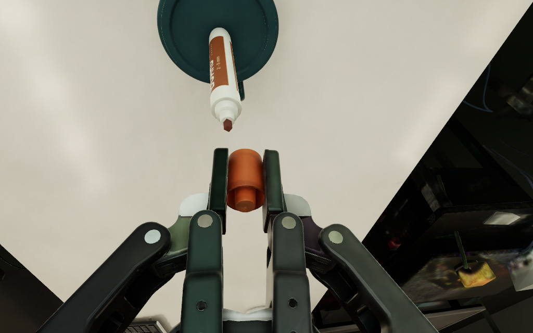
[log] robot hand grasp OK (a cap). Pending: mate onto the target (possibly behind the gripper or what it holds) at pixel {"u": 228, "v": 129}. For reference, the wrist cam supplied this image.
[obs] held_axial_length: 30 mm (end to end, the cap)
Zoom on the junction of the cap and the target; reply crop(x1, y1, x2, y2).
crop(200, 110, 310, 220)
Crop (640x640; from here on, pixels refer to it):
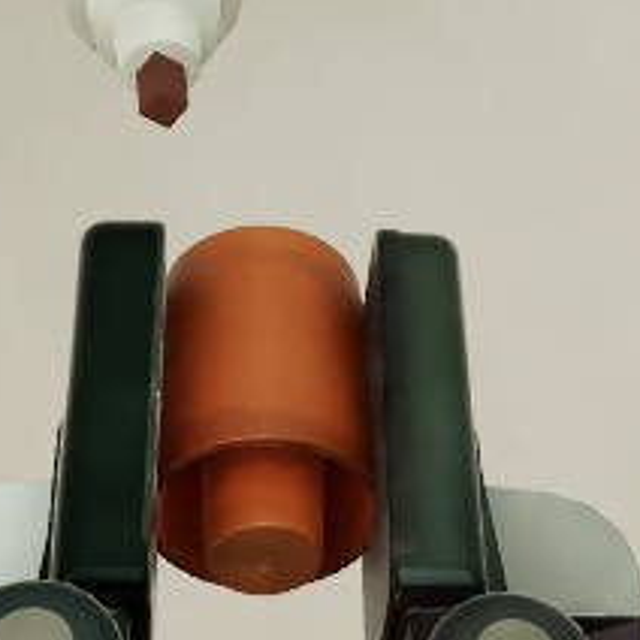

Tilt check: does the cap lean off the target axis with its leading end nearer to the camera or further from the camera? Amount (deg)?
further, 3°

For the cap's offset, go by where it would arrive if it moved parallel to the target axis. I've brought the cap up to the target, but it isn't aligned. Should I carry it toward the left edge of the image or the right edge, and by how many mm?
The left edge, 7 mm

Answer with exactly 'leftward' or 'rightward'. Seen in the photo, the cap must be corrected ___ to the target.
leftward

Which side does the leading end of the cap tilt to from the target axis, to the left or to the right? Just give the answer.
right

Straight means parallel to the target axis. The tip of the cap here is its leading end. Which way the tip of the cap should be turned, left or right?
It should be turned to the left.

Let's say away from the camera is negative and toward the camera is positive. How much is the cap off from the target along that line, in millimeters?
-9 mm

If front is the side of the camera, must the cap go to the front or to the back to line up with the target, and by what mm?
To the front, 9 mm.

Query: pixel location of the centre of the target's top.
(164, 111)

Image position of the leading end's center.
(261, 297)

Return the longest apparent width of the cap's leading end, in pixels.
200 px

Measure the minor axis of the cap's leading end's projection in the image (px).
144 px

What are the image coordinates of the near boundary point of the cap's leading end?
(255, 222)

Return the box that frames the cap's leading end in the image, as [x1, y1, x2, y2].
[161, 222, 361, 367]

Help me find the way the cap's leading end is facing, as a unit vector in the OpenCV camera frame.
[-0.06, -0.70, 0.71]

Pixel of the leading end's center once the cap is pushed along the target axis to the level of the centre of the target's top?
(245, 176)

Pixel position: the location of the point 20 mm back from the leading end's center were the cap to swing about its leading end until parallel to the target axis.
(285, 471)

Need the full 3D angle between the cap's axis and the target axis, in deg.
6°

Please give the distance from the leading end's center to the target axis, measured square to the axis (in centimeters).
1.1 cm
